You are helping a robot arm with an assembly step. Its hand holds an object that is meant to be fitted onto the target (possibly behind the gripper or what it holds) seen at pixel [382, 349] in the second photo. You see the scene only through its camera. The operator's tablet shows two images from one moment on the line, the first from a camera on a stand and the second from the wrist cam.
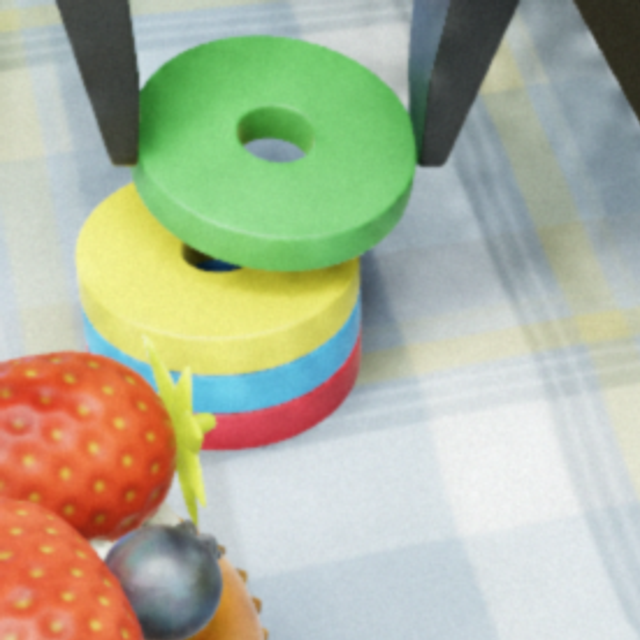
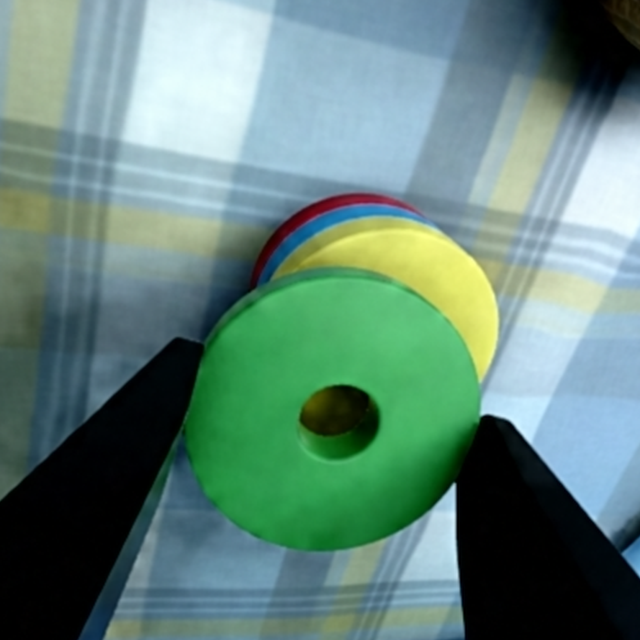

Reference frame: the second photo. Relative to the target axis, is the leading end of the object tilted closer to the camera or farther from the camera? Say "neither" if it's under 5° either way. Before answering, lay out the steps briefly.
If it were straight, the object would be seen about 36° from end-on
It's seen about 26° from end-on
Its back end leans 36 - 26 = 10° closer to the camera, so its leading end points farther from the camera
So: farther
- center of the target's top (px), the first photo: (218, 246)
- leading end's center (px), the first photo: (272, 167)
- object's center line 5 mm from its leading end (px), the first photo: (275, 145)
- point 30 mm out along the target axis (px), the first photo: (209, 90)
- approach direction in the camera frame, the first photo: [-0.11, 0.71, 0.70]
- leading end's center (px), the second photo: (331, 401)
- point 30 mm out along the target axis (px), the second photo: (441, 463)
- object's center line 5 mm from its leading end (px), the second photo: (336, 415)
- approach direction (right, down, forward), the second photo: [-0.20, -0.42, 0.88]
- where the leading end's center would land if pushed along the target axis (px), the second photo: (321, 368)
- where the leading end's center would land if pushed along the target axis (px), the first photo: (274, 217)
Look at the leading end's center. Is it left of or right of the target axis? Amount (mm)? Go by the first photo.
8.9 mm right
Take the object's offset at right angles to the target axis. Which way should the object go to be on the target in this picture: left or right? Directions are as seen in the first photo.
left
